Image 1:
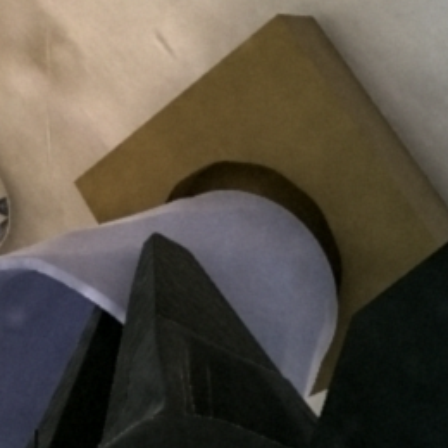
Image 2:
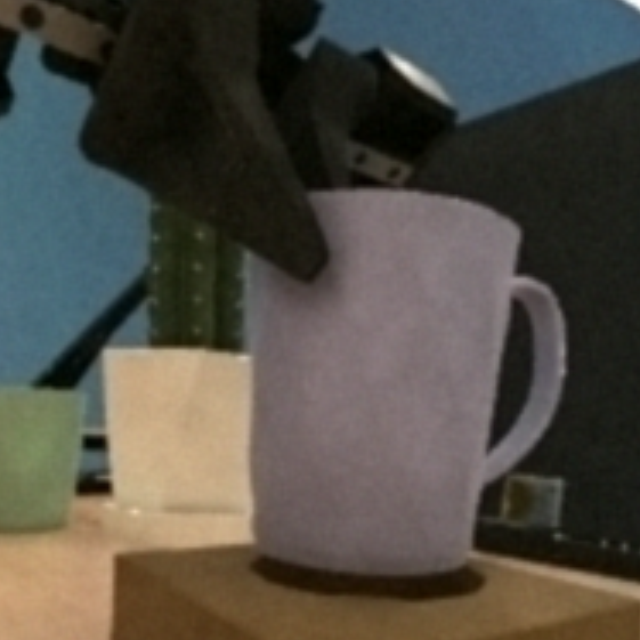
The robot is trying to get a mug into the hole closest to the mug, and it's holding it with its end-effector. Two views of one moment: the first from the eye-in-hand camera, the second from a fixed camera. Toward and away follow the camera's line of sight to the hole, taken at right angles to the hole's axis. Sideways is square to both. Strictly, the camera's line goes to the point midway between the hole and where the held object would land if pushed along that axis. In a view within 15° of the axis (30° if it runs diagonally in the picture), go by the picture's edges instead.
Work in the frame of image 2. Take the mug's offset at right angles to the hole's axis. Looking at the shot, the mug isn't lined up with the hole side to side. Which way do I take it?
Right
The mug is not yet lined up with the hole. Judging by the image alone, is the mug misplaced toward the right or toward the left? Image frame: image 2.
Toward the left
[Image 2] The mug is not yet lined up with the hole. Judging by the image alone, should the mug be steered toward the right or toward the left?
Toward the right
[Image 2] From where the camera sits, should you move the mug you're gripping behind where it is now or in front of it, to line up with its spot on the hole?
In front
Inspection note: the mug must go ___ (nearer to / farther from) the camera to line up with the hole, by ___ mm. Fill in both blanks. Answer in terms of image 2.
Nearer to, 7.1 mm
